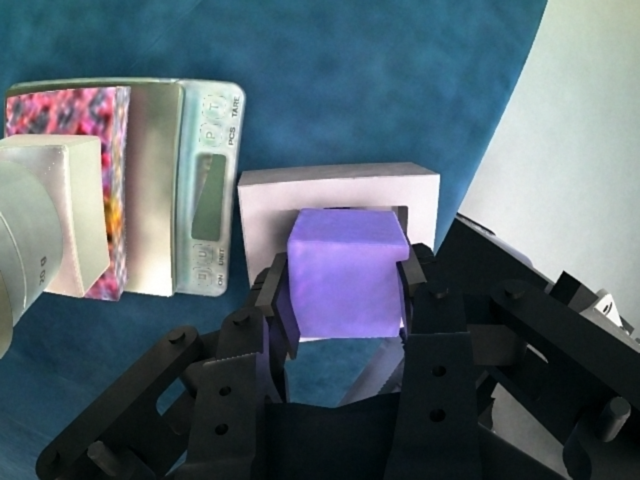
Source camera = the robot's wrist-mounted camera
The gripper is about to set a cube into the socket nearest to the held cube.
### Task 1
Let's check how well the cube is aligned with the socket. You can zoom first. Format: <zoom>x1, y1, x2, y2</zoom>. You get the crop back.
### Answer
<zoom>240, 140, 450, 350</zoom>
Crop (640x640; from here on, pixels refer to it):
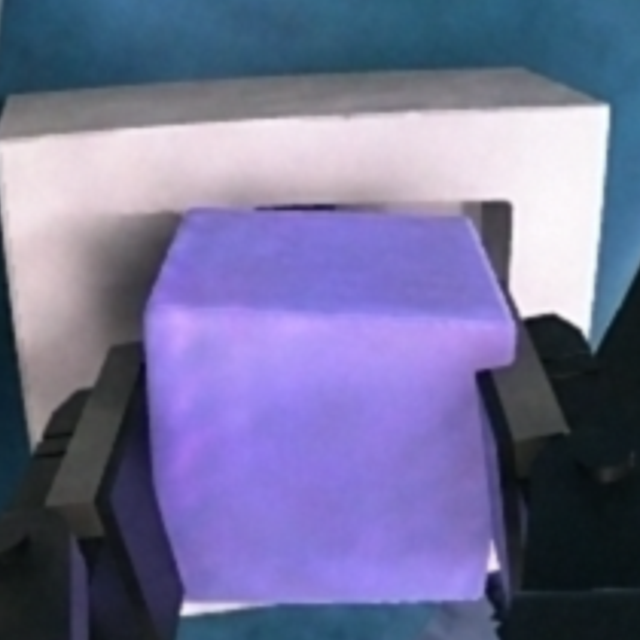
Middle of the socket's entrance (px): (383, 323)
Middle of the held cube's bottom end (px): (327, 332)
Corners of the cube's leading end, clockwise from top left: (180, 206), (474, 205), (459, 446), (194, 446)
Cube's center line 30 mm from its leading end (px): (329, 449)
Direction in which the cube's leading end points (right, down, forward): [0.07, -0.40, 0.92]
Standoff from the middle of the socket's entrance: 5.9 mm
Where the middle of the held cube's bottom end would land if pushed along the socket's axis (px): (317, 315)

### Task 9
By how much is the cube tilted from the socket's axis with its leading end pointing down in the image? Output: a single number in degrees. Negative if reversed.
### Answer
-1

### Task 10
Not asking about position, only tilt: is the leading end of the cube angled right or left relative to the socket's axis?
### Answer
Right

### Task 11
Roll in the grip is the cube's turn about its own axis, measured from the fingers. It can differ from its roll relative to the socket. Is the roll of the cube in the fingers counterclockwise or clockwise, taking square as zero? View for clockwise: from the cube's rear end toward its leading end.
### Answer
Clockwise

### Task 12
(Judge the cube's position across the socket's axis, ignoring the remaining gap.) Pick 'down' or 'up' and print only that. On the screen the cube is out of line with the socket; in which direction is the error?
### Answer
up

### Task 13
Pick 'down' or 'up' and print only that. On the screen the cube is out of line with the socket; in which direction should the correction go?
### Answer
down
